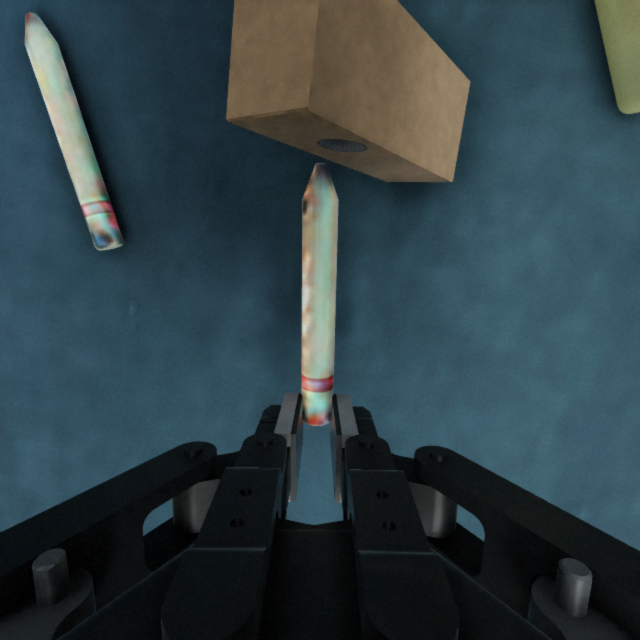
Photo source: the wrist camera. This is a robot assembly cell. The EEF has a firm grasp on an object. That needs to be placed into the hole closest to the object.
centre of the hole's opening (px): (342, 145)
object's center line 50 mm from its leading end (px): (318, 313)
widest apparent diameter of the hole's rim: 46 px
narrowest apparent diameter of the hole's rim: 11 px
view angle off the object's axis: 83 degrees
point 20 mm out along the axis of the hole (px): (333, 214)
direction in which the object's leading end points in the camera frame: [0.02, -0.97, -0.25]
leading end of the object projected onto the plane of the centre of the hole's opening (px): (322, 150)
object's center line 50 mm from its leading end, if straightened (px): (303, 314)

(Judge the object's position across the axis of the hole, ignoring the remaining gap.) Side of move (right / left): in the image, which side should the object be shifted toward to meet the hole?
Right

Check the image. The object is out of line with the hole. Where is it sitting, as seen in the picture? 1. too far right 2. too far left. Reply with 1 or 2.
2

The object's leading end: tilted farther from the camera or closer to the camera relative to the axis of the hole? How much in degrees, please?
closer, 3 degrees

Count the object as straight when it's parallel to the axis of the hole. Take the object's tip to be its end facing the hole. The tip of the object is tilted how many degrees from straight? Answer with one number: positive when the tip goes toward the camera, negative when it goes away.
+3°

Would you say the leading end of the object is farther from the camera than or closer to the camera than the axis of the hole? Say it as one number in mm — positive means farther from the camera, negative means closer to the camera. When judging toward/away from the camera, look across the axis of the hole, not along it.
9.7

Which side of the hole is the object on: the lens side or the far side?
the far side

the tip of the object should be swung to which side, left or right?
right

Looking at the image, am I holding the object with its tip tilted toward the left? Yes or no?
Yes
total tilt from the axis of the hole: 7 degrees
